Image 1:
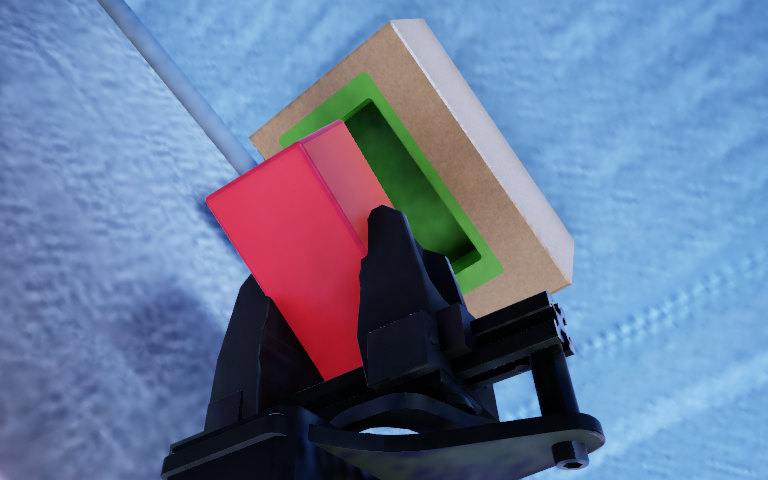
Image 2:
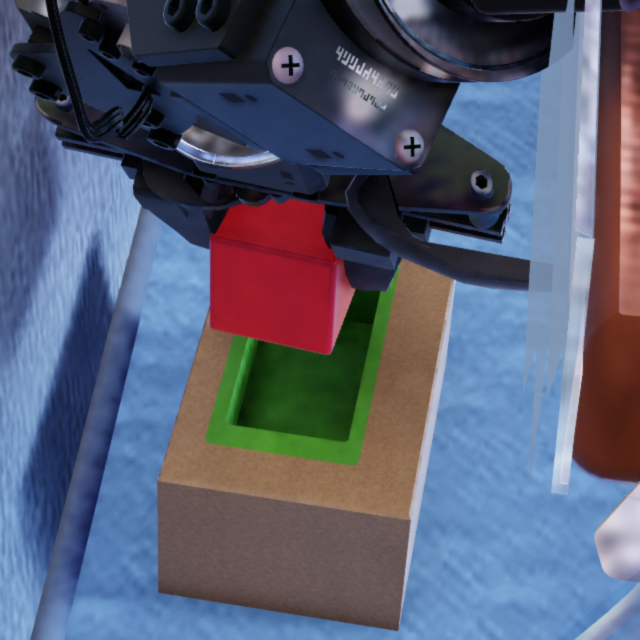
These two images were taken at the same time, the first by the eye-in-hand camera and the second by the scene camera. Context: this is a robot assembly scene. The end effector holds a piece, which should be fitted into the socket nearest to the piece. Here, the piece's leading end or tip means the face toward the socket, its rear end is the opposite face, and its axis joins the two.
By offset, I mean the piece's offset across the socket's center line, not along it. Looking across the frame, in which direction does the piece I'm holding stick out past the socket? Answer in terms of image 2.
To the left.
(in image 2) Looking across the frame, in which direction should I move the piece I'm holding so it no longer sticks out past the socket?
To the right.
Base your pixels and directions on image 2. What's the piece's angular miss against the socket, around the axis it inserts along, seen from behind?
6 degrees clockwise
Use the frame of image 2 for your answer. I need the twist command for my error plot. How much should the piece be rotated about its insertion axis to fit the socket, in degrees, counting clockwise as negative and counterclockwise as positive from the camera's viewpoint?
6°
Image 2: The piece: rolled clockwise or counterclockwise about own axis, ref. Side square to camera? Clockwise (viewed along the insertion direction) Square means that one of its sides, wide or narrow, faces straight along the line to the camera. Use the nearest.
Clockwise
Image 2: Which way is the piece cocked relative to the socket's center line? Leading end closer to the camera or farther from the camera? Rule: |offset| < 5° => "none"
none
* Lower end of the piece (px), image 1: [355, 238]
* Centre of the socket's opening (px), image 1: [389, 204]
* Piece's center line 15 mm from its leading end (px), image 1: [337, 258]
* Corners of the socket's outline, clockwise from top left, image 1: [298, 151], [369, 96], [483, 258], [407, 302]
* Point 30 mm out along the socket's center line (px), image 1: [359, 233]
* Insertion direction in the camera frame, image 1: [0.28, -0.32, 0.91]
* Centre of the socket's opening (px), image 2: [307, 347]
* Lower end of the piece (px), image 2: [303, 259]
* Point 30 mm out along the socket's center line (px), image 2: [312, 258]
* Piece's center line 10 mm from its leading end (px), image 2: [304, 229]
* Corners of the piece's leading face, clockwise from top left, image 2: [279, 169], [392, 193], [330, 357], [208, 330]
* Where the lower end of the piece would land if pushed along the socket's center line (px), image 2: [298, 347]
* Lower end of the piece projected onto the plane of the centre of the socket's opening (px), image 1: [385, 208]
